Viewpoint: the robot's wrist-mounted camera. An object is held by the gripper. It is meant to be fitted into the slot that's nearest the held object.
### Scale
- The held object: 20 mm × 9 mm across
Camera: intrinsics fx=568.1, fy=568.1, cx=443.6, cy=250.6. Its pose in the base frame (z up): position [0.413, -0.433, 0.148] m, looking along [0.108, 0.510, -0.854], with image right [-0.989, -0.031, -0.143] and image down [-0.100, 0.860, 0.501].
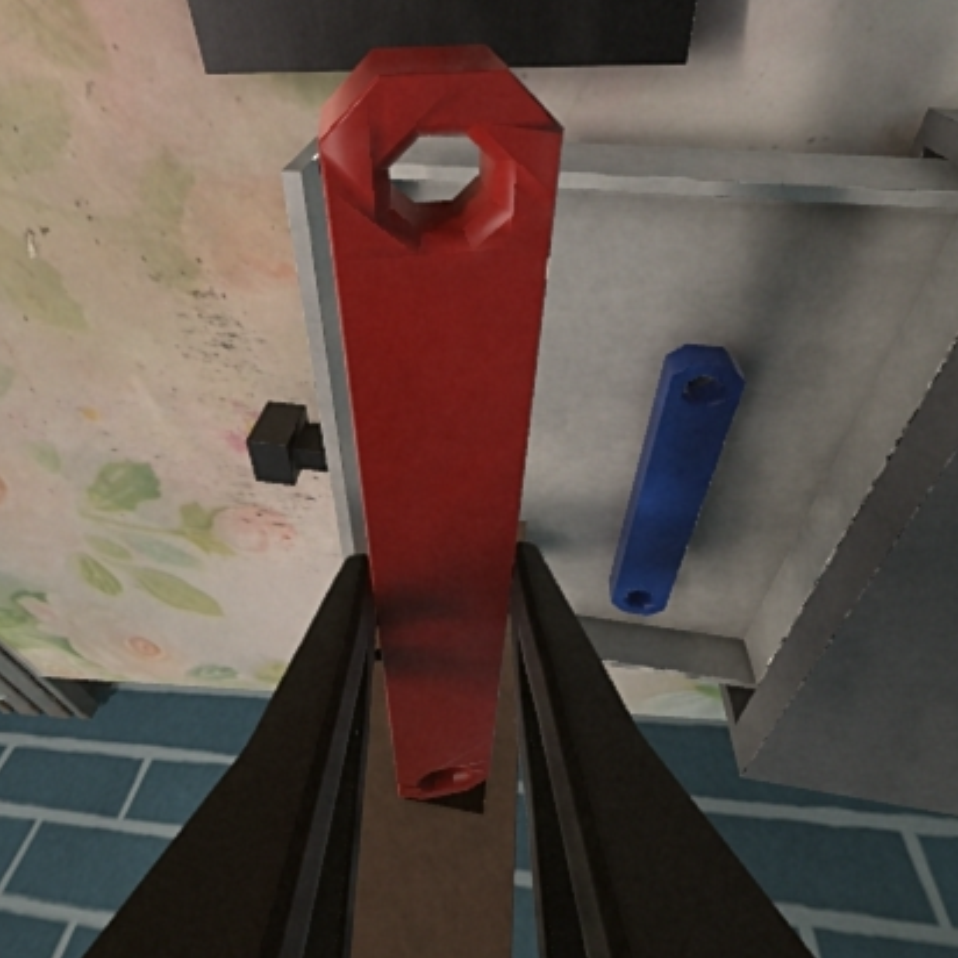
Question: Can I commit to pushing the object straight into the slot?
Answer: No. Twist the object 17.8° clockwise, as seen from its tail end. Move the object 0.7 mm right and 6.4 mm away from the camera. Then guide it straight in.

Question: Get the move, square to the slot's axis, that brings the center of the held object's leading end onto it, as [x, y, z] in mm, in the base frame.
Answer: [0.4, 0.0, -6.5]

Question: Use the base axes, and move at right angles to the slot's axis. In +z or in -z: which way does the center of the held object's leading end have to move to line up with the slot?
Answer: -z

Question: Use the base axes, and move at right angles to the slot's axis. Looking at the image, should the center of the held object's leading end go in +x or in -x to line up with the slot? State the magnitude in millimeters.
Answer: +x, 0.4 mm

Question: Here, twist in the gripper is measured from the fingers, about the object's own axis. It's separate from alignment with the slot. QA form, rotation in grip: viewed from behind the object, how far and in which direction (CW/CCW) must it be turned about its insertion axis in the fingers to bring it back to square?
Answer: 8.4° CW

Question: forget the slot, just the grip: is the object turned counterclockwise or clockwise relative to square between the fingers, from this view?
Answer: counterclockwise

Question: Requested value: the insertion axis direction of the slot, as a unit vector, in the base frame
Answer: [-0.04, 1.00, 0.00]

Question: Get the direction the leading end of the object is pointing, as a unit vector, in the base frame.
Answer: [-0.03, 1.00, -0.03]

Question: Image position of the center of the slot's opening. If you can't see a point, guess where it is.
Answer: (444, 779)

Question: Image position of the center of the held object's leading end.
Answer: (441, 769)

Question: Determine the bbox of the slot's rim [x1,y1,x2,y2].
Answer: [399, 746, 487, 814]

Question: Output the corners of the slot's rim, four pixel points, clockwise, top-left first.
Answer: (408, 746), (487, 761), (483, 814), (399, 797)

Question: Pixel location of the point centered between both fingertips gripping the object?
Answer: (439, 575)

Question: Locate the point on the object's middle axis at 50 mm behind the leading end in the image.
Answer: (440, 668)

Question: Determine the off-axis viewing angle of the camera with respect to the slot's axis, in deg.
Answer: 16.7°

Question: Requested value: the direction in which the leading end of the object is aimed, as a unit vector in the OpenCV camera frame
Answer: [0.00, 0.85, 0.53]

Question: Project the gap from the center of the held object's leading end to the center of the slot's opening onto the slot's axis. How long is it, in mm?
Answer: 27.3 mm

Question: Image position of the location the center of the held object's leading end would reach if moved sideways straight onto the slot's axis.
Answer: (443, 734)

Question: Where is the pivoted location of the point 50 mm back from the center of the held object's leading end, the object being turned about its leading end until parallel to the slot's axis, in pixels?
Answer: (439, 659)

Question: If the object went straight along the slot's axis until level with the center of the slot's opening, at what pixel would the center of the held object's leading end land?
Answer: (442, 812)
